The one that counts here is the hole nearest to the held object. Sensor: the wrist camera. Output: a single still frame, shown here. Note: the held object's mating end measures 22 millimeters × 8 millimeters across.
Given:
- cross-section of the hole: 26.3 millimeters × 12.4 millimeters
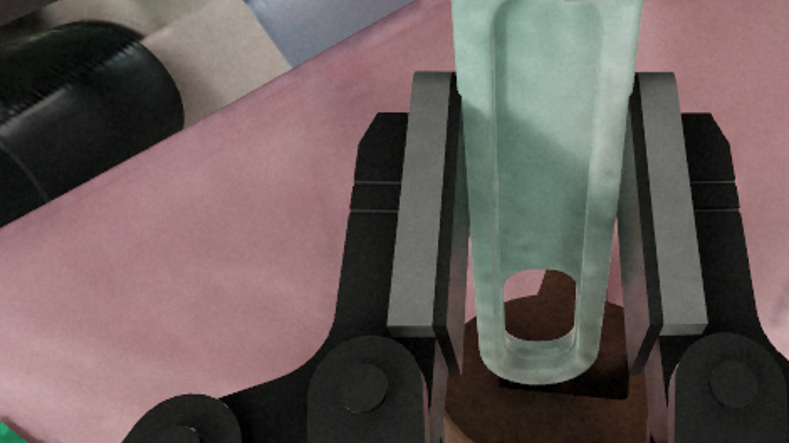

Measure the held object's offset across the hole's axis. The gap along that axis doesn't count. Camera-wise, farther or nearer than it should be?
Nearer

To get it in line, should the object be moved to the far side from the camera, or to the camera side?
To the far side from the camera, 2.1 mm.

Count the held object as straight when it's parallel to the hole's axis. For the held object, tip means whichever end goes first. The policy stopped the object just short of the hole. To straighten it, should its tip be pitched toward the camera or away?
Its tip should be pitched toward the camera.

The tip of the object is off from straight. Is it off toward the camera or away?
away

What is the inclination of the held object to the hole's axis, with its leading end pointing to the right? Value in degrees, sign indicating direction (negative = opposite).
0

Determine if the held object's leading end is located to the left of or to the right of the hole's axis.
left

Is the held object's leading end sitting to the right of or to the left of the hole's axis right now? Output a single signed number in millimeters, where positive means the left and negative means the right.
4.3

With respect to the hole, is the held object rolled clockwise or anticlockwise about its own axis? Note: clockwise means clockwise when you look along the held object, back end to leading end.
anticlockwise

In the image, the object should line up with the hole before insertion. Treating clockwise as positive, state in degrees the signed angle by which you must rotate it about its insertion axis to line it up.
+8°
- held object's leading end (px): (538, 370)
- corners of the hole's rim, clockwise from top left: (498, 341), (630, 354), (628, 401), (487, 386)
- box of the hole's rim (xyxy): [487, 341, 630, 401]
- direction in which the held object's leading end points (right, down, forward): [-0.03, 0.77, 0.63]
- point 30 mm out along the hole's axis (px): (566, 240)
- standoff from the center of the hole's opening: 1.8 mm
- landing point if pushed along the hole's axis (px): (538, 377)
